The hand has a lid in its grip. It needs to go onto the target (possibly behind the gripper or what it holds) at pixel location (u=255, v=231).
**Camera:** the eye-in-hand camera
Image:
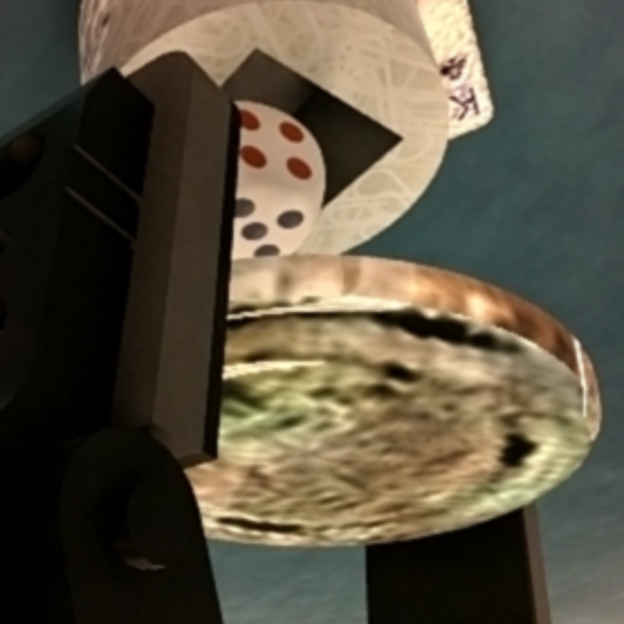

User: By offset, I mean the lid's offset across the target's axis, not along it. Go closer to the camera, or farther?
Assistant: Farther.
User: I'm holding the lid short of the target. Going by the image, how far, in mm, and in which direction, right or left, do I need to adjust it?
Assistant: 2.5 mm, left
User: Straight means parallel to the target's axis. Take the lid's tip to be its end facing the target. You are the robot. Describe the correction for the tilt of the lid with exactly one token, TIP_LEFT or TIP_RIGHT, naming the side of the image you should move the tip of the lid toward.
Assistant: TIP_LEFT
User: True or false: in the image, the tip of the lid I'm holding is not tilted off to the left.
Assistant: True
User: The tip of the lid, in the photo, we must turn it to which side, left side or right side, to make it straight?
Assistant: left
